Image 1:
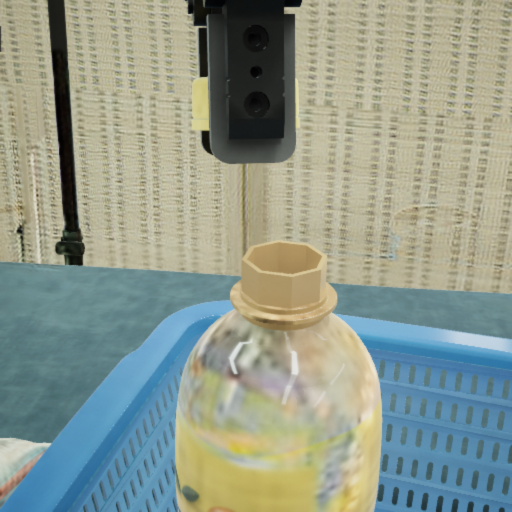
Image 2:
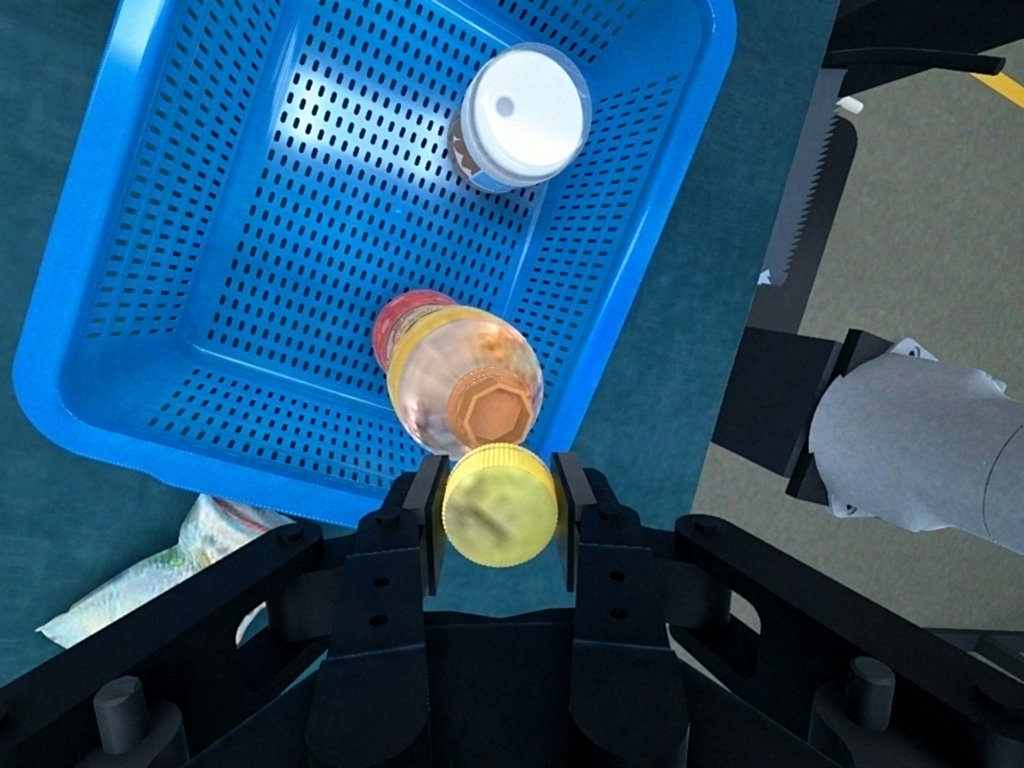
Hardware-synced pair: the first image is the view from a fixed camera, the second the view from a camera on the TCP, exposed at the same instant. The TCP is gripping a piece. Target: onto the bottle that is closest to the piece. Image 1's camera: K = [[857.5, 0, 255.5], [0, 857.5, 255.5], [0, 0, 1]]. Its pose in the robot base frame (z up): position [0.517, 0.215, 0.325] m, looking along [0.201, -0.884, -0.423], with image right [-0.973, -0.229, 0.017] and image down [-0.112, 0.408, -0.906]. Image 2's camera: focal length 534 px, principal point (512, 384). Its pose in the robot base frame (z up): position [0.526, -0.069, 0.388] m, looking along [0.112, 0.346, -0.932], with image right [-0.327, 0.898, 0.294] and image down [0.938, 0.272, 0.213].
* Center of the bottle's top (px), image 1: (284, 257)
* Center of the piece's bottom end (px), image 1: (245, 128)
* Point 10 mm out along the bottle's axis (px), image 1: (285, 225)
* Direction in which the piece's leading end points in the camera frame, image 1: [0.02, 0.99, 0.17]
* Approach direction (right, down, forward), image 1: [-0.02, 0.91, 0.42]
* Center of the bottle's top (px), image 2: (499, 419)
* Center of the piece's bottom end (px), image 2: (500, 494)
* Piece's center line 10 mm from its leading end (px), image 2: (500, 510)
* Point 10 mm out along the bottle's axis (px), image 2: (507, 427)
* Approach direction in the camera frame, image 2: [-0.29, -0.21, 0.93]
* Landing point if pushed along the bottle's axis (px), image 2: (471, 451)
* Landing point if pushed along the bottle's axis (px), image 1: (244, 244)
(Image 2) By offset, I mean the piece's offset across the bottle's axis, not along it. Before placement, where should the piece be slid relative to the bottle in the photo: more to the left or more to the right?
It should be slid more to the right.
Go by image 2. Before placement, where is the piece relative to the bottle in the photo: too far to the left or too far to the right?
It's too far to the left.
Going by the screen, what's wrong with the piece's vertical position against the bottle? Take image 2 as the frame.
It's low
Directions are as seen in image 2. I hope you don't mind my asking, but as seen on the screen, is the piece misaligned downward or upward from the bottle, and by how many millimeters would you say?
Downward, 11 mm
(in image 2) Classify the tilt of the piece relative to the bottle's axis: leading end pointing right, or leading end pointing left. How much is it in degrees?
Right, 15°
